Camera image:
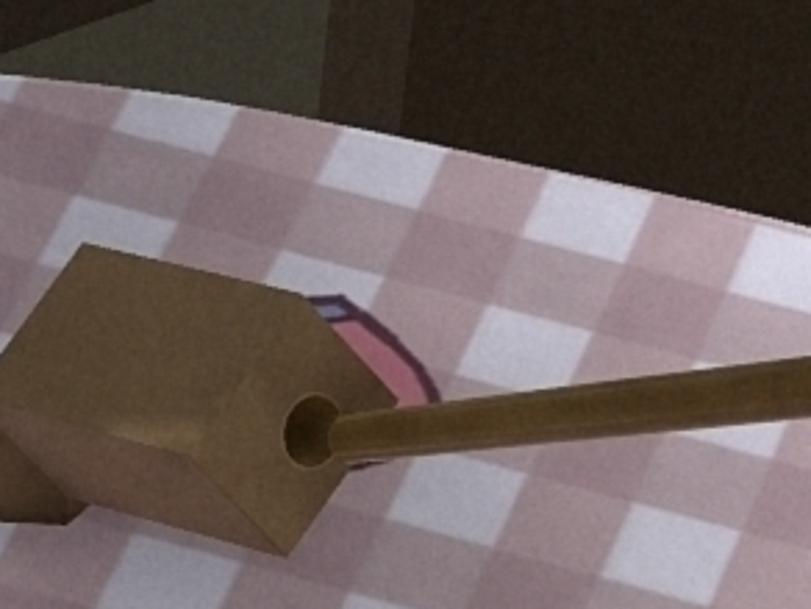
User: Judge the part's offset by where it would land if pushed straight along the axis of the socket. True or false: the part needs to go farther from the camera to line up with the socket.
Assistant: False
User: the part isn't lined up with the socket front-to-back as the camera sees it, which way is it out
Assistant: back, away from the camera
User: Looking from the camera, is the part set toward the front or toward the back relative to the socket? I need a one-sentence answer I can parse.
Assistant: It is set toward the back.
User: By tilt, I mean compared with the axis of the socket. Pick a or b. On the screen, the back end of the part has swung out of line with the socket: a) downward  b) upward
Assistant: b
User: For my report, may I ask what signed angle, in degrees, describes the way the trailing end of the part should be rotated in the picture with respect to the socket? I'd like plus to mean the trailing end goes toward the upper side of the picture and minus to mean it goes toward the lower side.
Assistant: -13°
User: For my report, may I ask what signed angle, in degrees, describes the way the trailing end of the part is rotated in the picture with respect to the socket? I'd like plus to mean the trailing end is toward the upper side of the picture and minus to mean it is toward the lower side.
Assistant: +13°
